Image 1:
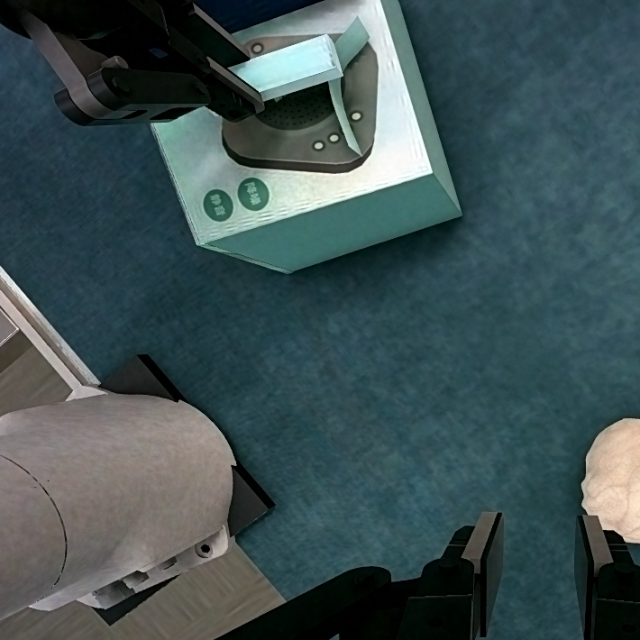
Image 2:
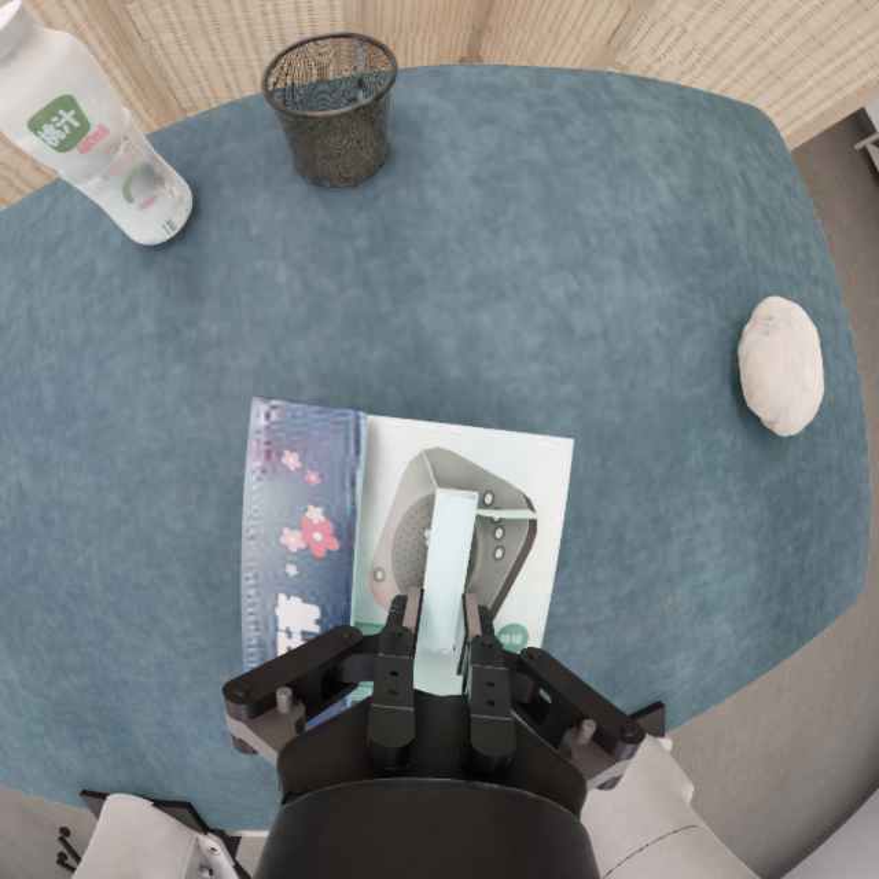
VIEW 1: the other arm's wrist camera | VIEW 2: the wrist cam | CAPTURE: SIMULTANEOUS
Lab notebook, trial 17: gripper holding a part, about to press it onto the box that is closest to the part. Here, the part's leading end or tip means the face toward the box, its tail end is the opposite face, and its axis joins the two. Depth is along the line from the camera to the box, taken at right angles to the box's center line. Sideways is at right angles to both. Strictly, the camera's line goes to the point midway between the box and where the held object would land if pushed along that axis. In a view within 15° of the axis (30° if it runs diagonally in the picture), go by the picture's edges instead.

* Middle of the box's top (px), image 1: (281, 118)
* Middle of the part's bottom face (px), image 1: (274, 81)
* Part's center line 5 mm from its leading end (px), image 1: (268, 75)
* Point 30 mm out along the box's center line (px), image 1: (251, 93)
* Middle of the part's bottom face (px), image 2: (445, 572)
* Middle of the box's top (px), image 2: (456, 581)
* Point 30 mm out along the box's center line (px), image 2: (466, 602)
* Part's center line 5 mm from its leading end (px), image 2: (445, 576)
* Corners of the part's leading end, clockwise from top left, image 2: (436, 486), (477, 491), (453, 648), (415, 643)
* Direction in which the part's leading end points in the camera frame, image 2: [0.00, -0.02, 1.00]
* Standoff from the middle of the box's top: 18 mm
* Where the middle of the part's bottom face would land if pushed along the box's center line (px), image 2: (440, 561)
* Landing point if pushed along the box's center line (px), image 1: (291, 97)
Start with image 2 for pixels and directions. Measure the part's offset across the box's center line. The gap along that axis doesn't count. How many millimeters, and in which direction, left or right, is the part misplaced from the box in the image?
3 mm, left
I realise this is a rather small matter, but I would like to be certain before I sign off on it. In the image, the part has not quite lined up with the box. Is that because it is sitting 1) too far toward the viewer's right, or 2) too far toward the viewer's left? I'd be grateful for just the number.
2
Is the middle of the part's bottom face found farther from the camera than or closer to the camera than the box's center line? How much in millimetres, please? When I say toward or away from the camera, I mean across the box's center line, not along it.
Closer, 13 mm
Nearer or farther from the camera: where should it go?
farther
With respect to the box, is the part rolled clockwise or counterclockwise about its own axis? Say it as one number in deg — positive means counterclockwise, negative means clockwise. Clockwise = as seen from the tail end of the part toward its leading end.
-1
